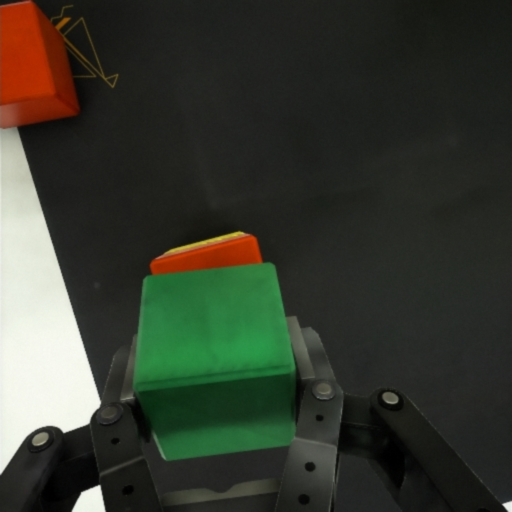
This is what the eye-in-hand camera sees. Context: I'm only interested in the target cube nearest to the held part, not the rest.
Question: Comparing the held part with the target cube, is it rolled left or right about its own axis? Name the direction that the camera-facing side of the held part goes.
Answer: Right
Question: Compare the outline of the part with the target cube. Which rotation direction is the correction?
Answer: Counterclockwise
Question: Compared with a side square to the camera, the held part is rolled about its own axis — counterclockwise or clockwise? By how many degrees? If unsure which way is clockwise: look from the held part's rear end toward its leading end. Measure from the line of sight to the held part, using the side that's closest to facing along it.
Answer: Counterclockwise, 4°
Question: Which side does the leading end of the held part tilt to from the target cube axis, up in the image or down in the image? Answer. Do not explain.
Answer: Up
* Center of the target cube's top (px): [216, 300]
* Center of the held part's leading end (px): [216, 309]
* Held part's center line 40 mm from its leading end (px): [220, 394]
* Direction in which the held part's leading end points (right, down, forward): [-0.10, -0.66, 0.74]
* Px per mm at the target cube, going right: 2.2
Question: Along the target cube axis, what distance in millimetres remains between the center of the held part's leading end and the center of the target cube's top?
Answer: Unclear from nearly end-on: roughly 14 to 37 mm. A look from the side would settle it.
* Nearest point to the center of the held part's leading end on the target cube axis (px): [216, 308]
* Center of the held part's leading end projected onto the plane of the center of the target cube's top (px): [216, 301]
